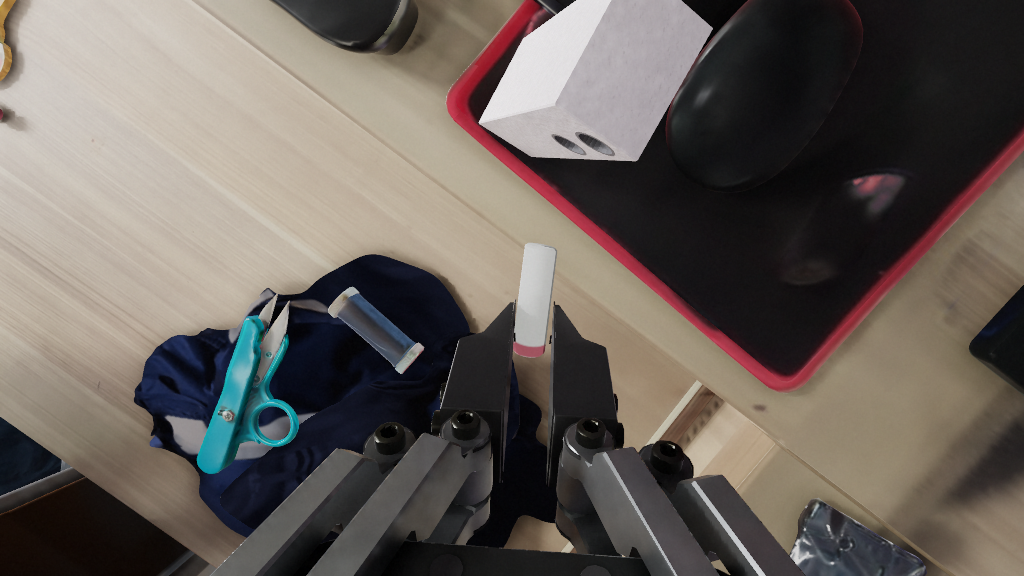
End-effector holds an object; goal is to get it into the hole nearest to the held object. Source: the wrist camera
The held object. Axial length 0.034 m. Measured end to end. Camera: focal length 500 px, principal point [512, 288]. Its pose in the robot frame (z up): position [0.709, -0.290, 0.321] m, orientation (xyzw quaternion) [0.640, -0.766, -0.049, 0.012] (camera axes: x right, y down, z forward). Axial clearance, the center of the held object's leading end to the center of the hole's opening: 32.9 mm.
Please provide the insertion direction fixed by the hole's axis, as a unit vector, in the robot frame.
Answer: [0.77, -0.64, 0.00]
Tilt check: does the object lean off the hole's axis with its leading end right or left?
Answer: left
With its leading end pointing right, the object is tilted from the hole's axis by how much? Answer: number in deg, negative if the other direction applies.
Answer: -22.2
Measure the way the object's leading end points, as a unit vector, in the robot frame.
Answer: [0.96, -0.30, 0.00]
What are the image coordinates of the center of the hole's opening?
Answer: [595, 144]
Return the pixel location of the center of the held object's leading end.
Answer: [541, 243]
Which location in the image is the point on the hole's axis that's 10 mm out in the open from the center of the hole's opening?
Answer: [578, 174]
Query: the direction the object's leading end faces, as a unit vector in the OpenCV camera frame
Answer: [0.12, -0.99, -0.10]
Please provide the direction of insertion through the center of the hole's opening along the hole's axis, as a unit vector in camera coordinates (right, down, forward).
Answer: [0.49, -0.87, -0.10]
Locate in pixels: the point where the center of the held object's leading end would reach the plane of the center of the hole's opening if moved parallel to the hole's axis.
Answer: [596, 145]
